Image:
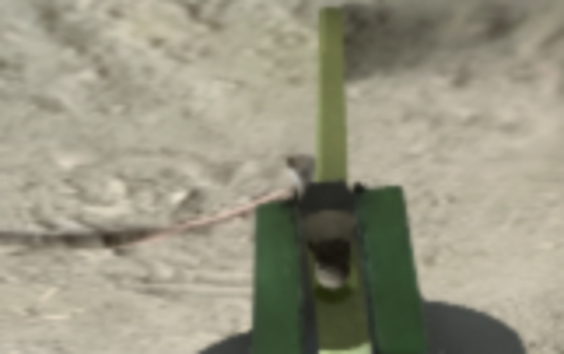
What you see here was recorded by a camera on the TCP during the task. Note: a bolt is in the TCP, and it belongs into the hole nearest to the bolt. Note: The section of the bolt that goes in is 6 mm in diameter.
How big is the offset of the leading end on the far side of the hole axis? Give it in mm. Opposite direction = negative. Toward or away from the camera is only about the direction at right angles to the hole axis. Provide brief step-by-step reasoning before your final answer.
Leading end at (332,272), hole at (332,278)
Gap along the axis ≈ 2.2 mm
Pushed straight in, it lands at (333,276)
Its miss has a component of 2.2 px further from the camera
Scale that way ≈ 5.85 px/mm
Offset = 2.2 / 5.85 = 0.4 mm
Answer: 0.4

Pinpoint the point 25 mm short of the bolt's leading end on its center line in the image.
(328,209)

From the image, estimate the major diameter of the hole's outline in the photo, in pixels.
50 px

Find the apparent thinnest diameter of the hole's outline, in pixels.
49 px

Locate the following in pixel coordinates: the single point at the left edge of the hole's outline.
(308,279)

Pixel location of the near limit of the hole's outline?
(333,303)
